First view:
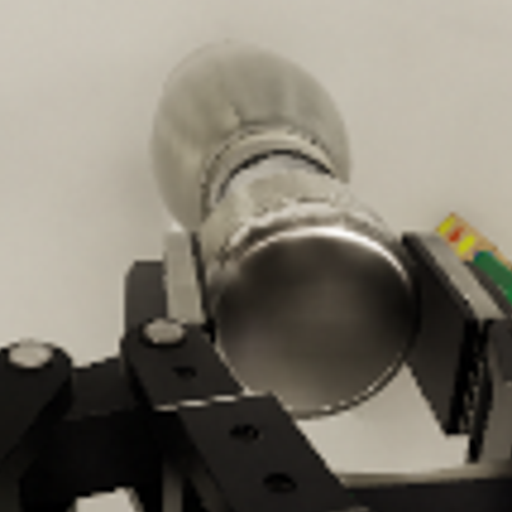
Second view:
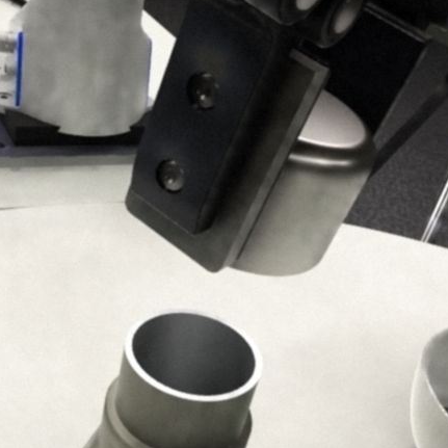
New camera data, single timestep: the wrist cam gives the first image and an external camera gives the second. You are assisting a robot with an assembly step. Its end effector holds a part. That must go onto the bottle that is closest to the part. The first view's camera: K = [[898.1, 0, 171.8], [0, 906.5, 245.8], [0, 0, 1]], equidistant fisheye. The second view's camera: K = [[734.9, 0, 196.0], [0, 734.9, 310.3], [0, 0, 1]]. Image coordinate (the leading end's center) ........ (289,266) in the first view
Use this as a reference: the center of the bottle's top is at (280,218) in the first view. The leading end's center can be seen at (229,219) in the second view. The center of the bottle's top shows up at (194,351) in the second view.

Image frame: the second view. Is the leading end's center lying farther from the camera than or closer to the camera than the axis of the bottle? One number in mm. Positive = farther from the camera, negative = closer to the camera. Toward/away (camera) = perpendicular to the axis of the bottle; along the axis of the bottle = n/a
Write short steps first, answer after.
The second view: leading end at (229,219), bottle at (194,351)
The first view: leading end at (289,266), bottle at (280,218)
Let g be the gap along the axis, d the offset away from the second view's camera, and s the offset to the right in the second view
s ≈ 0.3 mm
In the second view it looks 27.0 mm out along the axis: 0.78 g + 0.62 d = 27.0
In the first view it looks -2.6 mm across the axis (right is positive): 1.0 d - 0.04 s = -2.6
Solving: g = 36.7 mm, d = -2.6 mm
Final answer: -2.6

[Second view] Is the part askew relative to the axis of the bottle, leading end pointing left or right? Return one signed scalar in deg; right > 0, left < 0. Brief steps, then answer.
Leading end at (229,219)
10 mm back along its center line: (248,176)
If it were straight, that would be at (241,173)
The difference has a component of 7.9 px right
At about 5.27 px/mm, that's 7.9 / 5.27 = 1.5 mm
Its rear end leans asin(1.5 / 10) = 9° that way, so its leading end points left
Final answer: -9
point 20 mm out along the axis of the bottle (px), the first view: (290,239)
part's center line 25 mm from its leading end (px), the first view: (315,325)
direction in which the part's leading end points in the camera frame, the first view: [-0.06, -0.37, 0.93]
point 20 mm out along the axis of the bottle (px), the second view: (212,280)
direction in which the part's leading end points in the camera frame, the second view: [-0.34, 0.75, 0.58]
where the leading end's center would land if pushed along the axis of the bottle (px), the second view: (194,358)
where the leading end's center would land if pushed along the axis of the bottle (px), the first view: (271,224)

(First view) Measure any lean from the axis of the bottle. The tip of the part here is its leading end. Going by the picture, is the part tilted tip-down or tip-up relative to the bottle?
tip-up

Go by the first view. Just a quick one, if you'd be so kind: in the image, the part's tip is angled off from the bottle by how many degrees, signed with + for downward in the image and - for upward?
-8°
